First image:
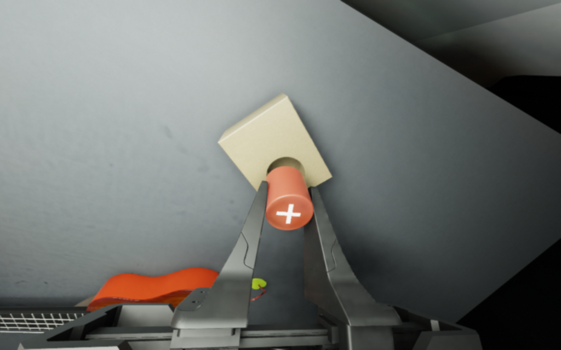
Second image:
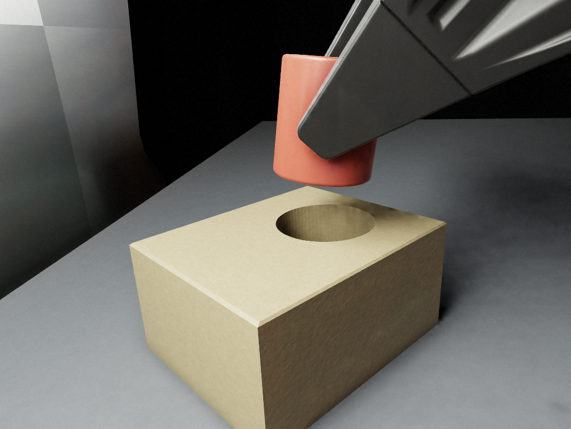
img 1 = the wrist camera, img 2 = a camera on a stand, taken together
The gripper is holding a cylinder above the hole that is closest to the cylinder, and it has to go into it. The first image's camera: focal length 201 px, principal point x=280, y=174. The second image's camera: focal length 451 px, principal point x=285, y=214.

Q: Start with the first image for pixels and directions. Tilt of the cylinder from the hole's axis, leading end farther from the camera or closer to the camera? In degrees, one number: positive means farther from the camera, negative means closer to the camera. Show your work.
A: Leading end at x=284, y=182
30 mm back along its center line: x=290, y=211
If it were straight, that would be at x=290, y=206
The difference has a component of 5.0 px farther from the camera
At about 1.38 px/mm, that's 5.0 / 1.38 = 3.6 mm
Its tail end leans asin(3.6 / 30) = 7° that way, so its leading end points closer to the camera
Final answer: -7
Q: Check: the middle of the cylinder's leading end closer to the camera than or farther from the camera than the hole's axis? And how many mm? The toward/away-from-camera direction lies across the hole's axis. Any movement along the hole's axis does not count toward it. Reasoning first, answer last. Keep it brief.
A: The first image: leading end at x=284, y=182, hole at x=285, y=175
The second image: leading end at x=321, y=174, hole at x=325, y=221
Let g be the gap along the axis, d the offset away from the first image's camera, and s the offset to the right in the first image
s ≈ -2.3 mm
In the first image it looks 5.0 mm out along the axis: 0.45 g + 0.89 d + 0.01 s = 5.0
In the second image it looks 13.5 mm out along the axis: 0.93 g + 0.18 d + 0.32 s = 13.5
Solving: g = 15.8 mm, d = -2.3 mm
Final answer: closer, 2.3 mm
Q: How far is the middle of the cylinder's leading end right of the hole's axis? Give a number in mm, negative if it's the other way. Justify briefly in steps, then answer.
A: Leading end at x=284, y=182, hole at x=285, y=175
Gap along the axis ≈ 15.8 mm
Pushed straight in, it lands at x=282, y=173
Its miss has a component of 2.9 px left
Scale that way ≈ 1.26 px/mm
Offset = 2.9 / 1.26 = 2.3 mm
Final answer: -2.3
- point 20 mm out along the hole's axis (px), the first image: x=289, y=187
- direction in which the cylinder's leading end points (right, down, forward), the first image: [-0.10, -0.54, 0.84]
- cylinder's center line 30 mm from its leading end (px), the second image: x=332, y=66
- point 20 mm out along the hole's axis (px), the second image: x=324, y=157
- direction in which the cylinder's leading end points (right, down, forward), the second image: [-0.07, 0.94, 0.32]
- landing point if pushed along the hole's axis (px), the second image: x=322, y=224
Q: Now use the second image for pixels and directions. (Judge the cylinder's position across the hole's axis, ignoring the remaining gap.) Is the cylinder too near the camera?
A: Yes
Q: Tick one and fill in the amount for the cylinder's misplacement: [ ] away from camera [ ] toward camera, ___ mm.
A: Toward camera, 3.1 mm
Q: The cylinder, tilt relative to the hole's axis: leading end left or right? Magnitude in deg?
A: left, 7°
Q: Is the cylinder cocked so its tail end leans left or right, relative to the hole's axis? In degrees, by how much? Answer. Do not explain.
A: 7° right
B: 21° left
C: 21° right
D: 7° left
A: A
